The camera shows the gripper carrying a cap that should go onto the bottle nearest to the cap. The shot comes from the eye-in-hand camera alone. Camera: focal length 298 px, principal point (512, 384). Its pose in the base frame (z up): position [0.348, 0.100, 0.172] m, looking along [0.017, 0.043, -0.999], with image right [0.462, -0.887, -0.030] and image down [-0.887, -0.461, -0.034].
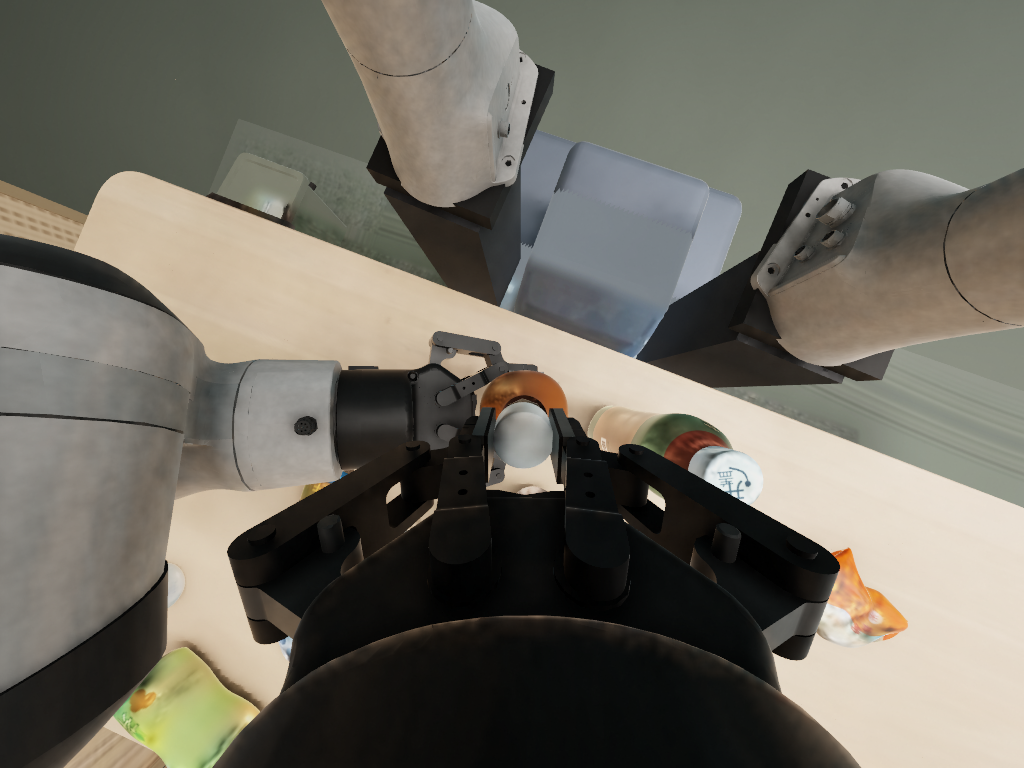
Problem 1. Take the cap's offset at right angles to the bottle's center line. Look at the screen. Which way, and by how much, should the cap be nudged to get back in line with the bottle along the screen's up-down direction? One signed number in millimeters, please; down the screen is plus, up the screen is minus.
-3.4 mm
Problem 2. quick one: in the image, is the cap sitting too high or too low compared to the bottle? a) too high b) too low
b
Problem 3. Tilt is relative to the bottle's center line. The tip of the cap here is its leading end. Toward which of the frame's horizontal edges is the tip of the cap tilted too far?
Toward the top edge
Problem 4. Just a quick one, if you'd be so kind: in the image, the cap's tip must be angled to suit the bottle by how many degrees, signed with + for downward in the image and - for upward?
+15.9°
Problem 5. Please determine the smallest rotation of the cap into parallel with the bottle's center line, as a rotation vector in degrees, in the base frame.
[-8, 14, 0]
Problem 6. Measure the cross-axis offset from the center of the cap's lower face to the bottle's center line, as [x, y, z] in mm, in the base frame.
[3.1, 1.3, 0.0]
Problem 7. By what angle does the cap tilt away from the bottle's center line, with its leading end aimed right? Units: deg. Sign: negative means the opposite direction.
-0.5
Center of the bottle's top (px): (523, 420)
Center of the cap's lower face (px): (522, 428)
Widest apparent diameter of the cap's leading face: 55 px
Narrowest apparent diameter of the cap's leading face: 51 px
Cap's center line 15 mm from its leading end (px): (523, 439)
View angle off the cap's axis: 22.3°
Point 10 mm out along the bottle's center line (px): (523, 422)
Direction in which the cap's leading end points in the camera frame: [0.02, -0.24, 0.97]
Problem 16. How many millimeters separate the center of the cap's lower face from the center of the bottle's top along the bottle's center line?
Unclear when looking along the axis: probably 0 to 17 mm. A look from the side would settle it.
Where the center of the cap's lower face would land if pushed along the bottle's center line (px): (522, 426)
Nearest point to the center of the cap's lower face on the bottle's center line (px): (523, 421)
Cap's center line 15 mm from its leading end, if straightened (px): (523, 431)
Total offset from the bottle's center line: 3.4 mm
